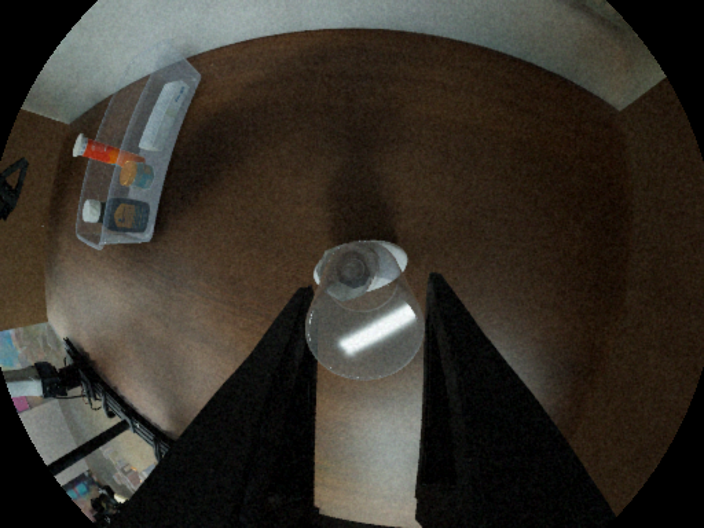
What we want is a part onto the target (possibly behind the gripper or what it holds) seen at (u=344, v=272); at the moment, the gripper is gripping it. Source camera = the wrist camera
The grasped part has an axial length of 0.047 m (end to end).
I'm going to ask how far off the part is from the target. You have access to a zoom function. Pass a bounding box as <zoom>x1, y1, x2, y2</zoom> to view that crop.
<zoom>290, 230, 460, 400</zoom>
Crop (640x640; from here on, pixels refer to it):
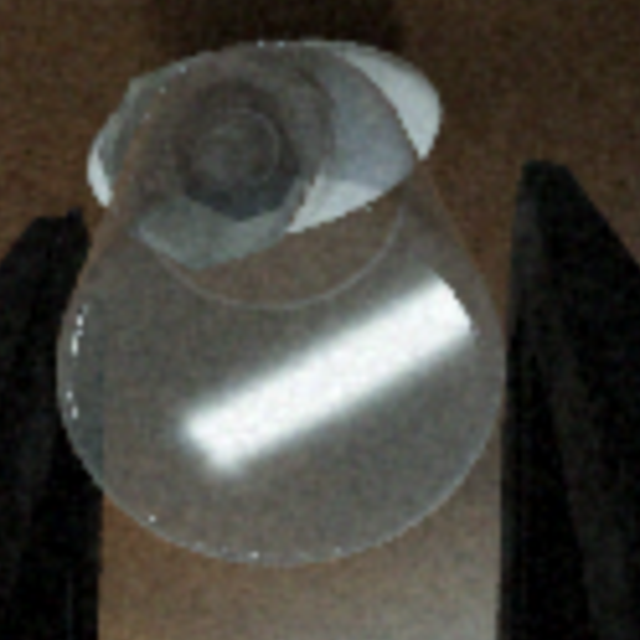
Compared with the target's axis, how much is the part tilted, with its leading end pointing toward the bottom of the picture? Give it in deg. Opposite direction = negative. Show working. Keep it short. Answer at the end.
Leading end at (270, 181)
30 mm back along its center line: (276, 295)
If it were straight, that would be at (226, 214)
The difference has a component of 81.7 px toward the bottom of the picture
At about 12.39 px/mm, that's 81.7 / 12.39 = 6.6 mm
Its rear end leans asin(6.6 / 30) = 13° that way, so its leading end points toward the top of the picture
Answer: -13
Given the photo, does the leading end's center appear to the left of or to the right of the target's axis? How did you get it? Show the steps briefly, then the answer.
Leading end at (270, 181), target at (203, 161)
Gap along the axis ≈ 6.5 mm
Pushed straight on, it lands at (277, 176)
Its miss has a component of 74.2 px to the right
Scale that way ≈ 8.42 px/mm
Offset = 74.2 / 8.42 = 8.8 mm
Answer: right
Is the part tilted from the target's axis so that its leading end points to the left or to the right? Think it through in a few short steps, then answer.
Leading end at (270, 181)
30 mm back along its center line: (276, 295)
If it were straight, that would be at (226, 214)
The difference has a component of 48.4 px to the right
At about 12.48 px/mm, that's 48.4 / 12.48 = 3.9 mm
Its rear end leans asin(3.9 / 30) = 7° that way, so its leading end points to the left
Answer: left
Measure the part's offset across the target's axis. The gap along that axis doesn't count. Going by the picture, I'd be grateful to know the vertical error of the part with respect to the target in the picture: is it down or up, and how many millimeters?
Down, 1.6 mm
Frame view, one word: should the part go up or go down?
up
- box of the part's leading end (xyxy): [127, 39, 412, 311]
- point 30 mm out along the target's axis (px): (138, 184)
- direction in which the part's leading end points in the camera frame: [0.02, -0.25, 0.97]
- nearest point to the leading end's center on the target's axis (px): (192, 165)
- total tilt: 15 deg
